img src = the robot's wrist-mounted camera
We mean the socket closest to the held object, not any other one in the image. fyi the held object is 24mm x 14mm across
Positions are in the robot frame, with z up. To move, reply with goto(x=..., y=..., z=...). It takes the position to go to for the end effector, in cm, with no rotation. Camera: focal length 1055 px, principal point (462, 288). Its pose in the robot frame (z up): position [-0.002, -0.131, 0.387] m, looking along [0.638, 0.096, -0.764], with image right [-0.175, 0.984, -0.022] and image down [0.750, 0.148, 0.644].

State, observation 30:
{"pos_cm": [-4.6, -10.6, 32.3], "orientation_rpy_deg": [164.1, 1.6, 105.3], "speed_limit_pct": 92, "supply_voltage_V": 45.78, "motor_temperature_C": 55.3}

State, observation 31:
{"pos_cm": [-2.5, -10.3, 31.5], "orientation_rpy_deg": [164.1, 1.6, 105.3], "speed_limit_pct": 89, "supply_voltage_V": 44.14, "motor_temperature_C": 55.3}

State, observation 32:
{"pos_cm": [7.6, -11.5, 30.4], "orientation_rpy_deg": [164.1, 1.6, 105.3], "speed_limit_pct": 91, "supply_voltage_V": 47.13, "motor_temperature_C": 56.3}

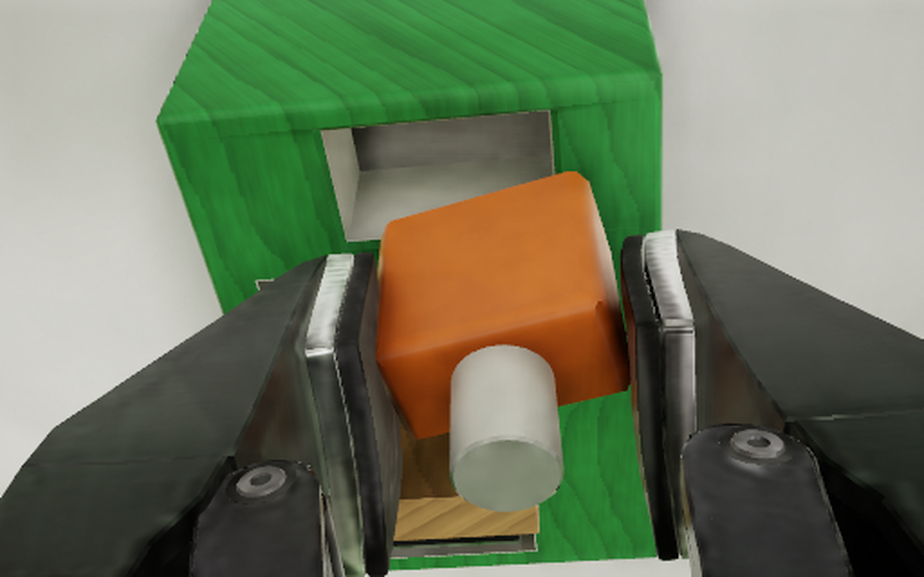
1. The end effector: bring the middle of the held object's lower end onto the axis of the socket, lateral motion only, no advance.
goto(x=7.4, y=-12.2, z=30.4)

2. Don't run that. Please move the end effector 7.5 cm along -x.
goto(x=0.1, y=-11.5, z=30.4)
